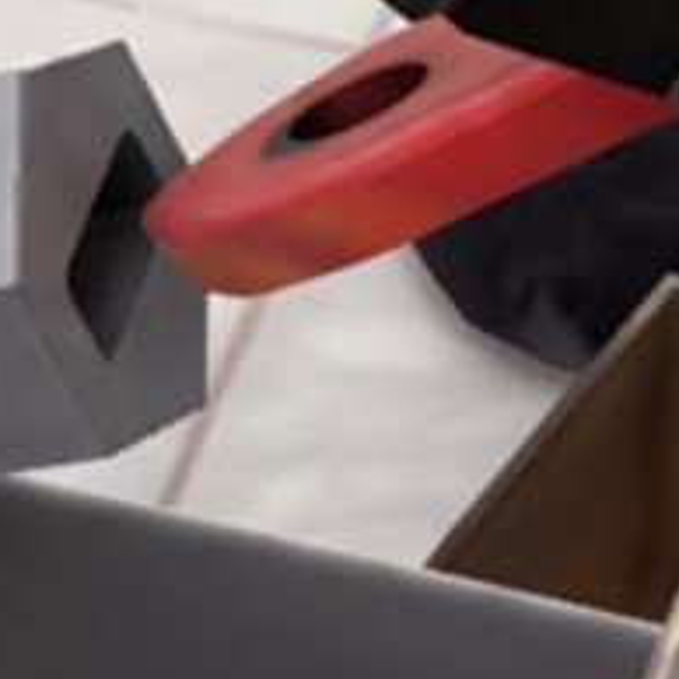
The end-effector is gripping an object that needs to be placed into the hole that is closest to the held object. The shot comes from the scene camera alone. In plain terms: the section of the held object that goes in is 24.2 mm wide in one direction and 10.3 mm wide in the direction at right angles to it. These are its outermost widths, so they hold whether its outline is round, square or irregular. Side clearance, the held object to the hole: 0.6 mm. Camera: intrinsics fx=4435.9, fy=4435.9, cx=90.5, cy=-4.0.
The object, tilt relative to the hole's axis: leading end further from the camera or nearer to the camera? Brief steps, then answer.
If it were straight, the object would be seen about 64° from end-on
It's seen about 52° from end-on
Its back end leans 64 - 52 = 12° nearer to the camera, so its leading end points further from the camera
Answer: Further

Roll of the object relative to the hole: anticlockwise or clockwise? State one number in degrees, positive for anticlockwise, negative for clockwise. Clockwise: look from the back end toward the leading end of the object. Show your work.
Across its leading end, its midline runs from (136, 211) to (197, 279)
Matched to the hole, that would run from (135, 212) to (197, 278)
So it's rolled about 2° clockwise
Answer: -2

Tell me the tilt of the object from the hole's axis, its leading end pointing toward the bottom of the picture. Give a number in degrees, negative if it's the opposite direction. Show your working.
Leading end at (166, 245)
30 mm back along its center line: (392, 139)
If it were straight, that would be at (442, 196)
The difference has a component of 64.2 px toward the top of the picture
At about 10.49 px/mm, that's 64.2 / 10.49 = 6.1 mm
Its back end leans asin(6.1 / 30) = 12° that way, so its leading end points toward the bottom of the picture
Answer: +12

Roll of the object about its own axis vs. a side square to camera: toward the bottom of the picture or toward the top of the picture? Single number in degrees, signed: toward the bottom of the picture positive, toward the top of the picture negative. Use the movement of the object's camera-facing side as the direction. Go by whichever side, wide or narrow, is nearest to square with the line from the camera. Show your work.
Across its leading end, its midline runs from (136, 211) to (197, 279)
Square to the camera, that would run from (146, 201) to (187, 289)
So it's rolled about 26° toward the bottom of the picture
Answer: +26

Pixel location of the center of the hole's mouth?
(118, 241)

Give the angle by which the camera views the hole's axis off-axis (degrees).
63 degrees

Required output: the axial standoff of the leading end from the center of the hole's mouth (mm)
5.8 mm

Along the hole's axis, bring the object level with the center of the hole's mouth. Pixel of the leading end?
(115, 254)

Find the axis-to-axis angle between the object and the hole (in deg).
17 degrees
